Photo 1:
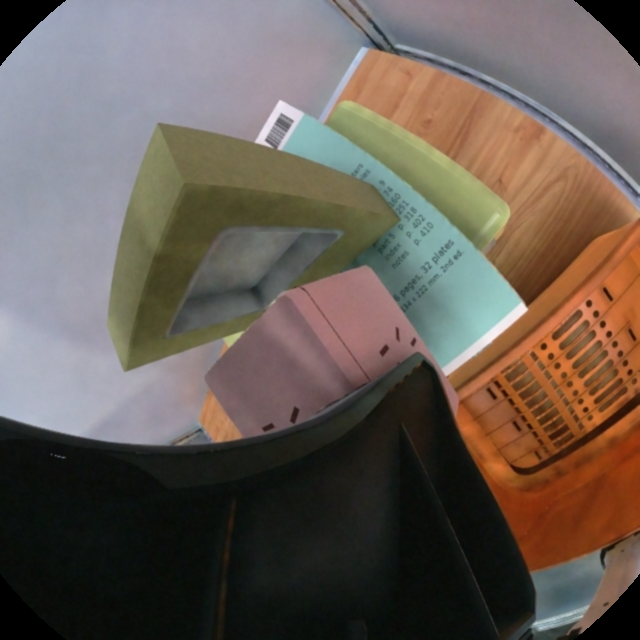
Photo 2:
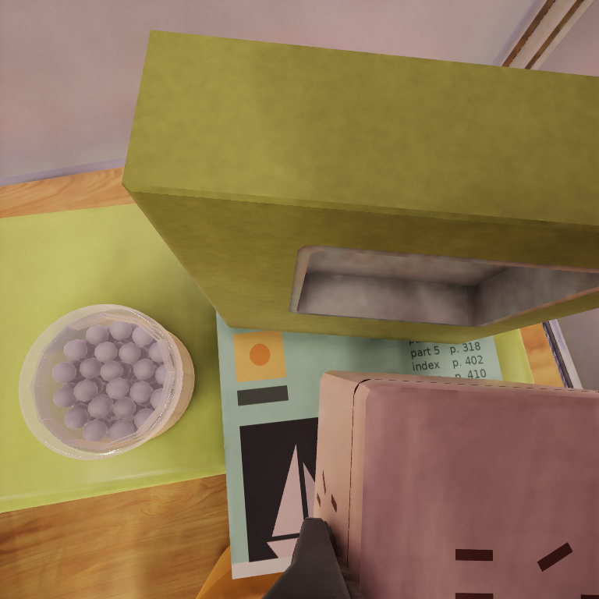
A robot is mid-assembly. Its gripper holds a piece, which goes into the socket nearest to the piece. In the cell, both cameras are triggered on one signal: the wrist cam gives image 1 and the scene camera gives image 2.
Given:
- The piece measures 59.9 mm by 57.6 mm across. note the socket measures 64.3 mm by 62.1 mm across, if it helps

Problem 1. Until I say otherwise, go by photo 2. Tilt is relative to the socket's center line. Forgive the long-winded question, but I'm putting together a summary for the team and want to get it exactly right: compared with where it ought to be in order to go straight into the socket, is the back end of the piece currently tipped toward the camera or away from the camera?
Away
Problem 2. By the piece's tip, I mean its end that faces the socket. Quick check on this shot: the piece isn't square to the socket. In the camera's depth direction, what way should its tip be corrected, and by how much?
Away from the camera, 5°
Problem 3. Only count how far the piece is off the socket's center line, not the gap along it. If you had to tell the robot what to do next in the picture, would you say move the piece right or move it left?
I'd say move it left.
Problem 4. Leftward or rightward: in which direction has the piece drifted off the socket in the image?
Rightward
